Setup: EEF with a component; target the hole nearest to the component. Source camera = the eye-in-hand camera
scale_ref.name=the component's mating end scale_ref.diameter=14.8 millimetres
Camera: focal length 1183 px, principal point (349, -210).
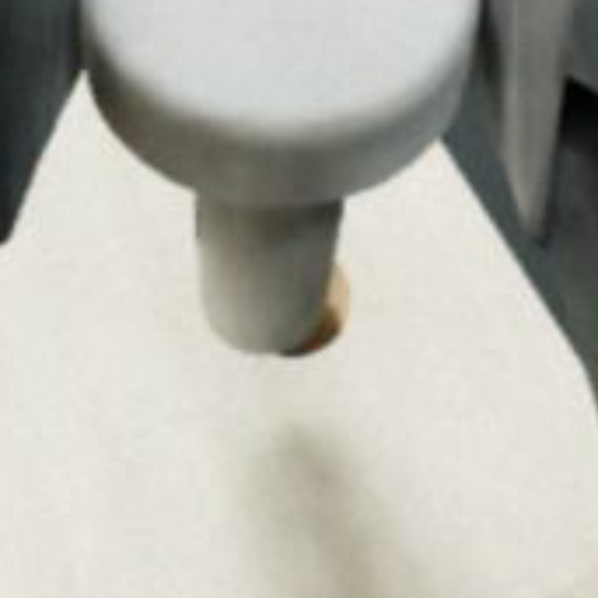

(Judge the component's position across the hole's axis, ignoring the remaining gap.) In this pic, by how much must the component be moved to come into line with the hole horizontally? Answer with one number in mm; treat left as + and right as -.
-3.4 mm
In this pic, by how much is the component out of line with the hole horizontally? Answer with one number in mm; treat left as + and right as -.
+3.4 mm
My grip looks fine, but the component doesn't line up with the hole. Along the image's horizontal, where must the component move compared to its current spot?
To the right of it.
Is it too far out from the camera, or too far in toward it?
Too far in toward the camera, 10.5 mm.
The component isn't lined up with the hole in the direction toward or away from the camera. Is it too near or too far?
Too near
